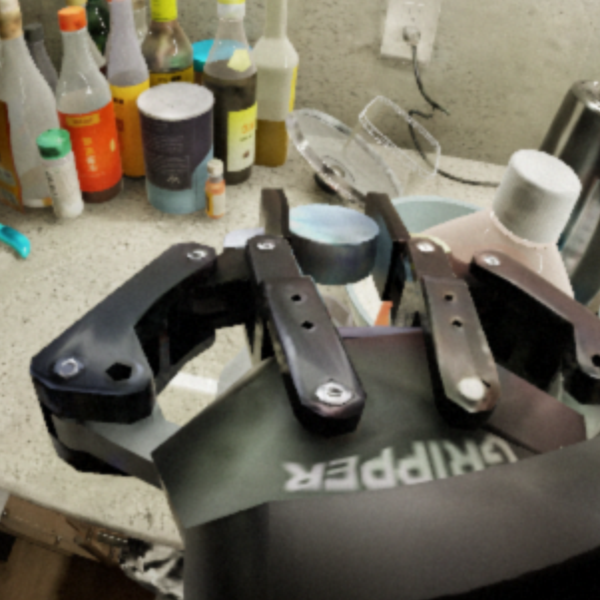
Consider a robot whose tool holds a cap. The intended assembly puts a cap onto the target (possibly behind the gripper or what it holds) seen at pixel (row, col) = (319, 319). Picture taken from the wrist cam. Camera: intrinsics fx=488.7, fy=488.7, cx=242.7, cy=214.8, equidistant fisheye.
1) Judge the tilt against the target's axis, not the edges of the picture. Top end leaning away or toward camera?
away

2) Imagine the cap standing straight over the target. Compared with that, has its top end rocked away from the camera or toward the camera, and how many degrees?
Away from the camera, 18 degrees.

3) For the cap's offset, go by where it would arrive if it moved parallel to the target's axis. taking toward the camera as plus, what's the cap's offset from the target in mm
-1.8 mm

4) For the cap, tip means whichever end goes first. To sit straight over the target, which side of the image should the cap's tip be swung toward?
Left

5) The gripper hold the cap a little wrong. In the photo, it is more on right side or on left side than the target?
Left side
